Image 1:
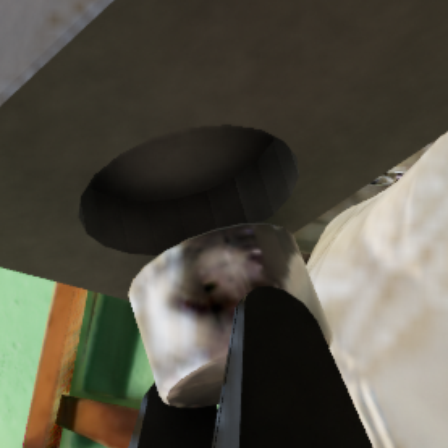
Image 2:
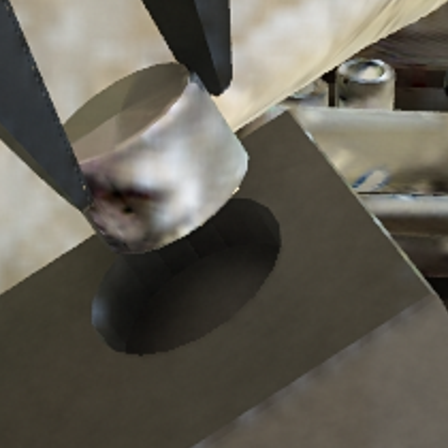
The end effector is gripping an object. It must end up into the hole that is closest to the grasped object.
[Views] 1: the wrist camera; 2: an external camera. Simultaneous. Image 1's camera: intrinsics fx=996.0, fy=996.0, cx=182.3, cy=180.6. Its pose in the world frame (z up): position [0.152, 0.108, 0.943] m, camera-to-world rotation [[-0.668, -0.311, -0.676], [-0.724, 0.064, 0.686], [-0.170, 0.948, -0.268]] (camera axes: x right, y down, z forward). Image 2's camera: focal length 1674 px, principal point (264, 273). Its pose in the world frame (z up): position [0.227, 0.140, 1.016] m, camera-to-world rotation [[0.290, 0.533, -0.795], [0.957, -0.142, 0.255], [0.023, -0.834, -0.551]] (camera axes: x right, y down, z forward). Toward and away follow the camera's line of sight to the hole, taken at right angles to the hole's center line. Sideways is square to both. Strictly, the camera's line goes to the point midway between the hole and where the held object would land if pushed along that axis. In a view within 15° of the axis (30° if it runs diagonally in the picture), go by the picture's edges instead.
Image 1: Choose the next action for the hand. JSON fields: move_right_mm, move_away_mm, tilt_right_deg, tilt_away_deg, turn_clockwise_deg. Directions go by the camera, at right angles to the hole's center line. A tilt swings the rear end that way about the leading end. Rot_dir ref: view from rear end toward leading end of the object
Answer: {"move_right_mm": -0.2, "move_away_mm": -6.1, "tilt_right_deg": -5, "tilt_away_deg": -6, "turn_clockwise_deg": 0}
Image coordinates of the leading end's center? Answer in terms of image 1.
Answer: (210, 264)
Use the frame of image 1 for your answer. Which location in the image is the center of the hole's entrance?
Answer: (190, 195)
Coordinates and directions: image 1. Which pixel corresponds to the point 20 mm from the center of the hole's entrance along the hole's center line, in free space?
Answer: (237, 377)
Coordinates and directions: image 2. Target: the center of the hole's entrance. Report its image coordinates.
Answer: (184, 273)
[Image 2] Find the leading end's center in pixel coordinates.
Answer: (177, 201)
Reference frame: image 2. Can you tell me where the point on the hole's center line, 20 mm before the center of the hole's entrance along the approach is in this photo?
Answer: (90, 136)
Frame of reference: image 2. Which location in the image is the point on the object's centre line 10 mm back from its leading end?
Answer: (128, 128)
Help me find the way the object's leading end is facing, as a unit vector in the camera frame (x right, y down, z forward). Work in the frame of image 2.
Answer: [0.48, 0.74, 0.47]
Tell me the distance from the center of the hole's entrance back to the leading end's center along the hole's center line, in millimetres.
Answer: 5 mm
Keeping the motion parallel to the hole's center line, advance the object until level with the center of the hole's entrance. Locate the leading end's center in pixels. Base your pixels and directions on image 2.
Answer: (198, 233)
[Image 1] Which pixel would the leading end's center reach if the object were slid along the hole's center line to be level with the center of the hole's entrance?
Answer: (200, 224)
